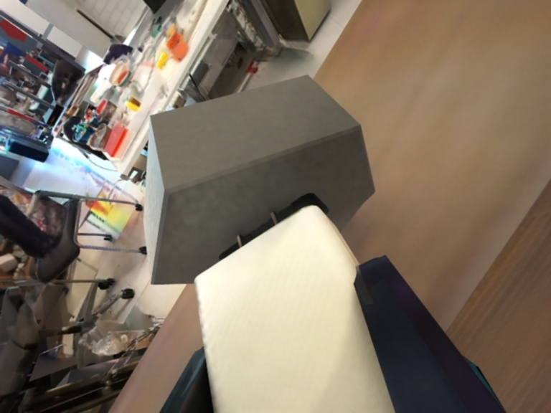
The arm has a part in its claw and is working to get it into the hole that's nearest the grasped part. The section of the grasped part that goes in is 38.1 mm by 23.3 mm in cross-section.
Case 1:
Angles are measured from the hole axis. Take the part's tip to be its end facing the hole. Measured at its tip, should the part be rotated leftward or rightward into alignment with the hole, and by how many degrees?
Leftward, 2.6°
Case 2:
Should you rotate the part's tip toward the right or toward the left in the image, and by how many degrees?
Toward the left, 2.6°
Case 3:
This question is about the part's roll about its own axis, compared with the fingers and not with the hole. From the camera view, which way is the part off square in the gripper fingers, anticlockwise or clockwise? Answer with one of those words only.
clockwise
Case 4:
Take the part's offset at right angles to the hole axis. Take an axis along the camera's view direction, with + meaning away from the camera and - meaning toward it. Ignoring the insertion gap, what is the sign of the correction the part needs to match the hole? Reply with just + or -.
+
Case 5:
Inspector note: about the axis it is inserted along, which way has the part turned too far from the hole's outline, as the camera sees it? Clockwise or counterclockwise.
clockwise
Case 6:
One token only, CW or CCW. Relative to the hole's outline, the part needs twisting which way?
CCW
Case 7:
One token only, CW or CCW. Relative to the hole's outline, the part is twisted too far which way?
CW
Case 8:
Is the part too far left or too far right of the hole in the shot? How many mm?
Left, 4.1 mm
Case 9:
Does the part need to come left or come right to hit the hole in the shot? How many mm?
Right, 4.1 mm
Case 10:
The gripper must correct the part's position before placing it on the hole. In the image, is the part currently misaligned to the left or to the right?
To the left
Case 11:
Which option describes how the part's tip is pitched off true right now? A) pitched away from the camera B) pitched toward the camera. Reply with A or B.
A
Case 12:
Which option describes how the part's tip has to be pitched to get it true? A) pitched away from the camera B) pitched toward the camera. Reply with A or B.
B
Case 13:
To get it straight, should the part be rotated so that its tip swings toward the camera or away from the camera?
Toward the camera
